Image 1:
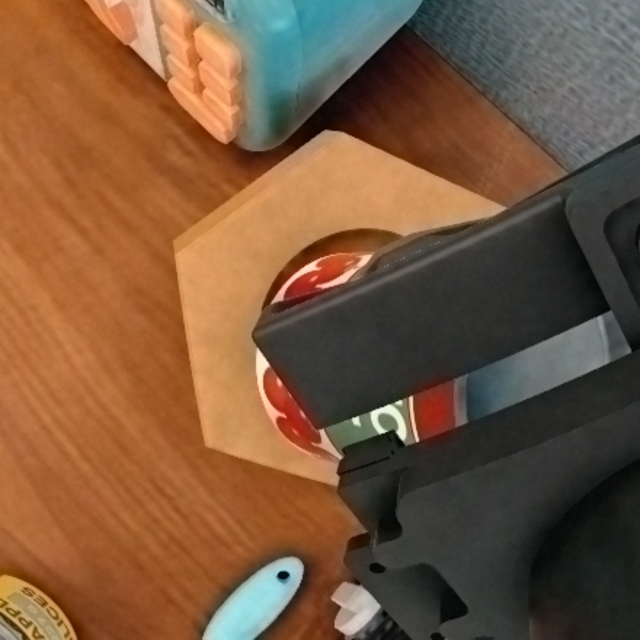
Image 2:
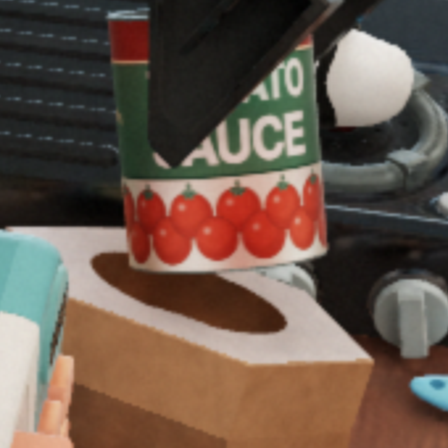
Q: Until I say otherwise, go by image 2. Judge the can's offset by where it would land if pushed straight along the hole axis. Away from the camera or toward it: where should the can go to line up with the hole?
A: Away from it
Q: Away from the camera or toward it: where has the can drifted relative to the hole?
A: Toward it
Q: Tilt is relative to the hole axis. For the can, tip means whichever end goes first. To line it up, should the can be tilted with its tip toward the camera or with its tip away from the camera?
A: Tilt it 6° with its tip away from the camera.
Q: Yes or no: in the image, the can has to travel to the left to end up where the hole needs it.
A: Yes
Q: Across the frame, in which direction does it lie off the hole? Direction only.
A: right
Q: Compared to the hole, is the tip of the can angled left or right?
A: Right.
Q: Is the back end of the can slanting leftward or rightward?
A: It slants leftward.
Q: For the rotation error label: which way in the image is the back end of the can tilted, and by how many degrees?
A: Left, 23°
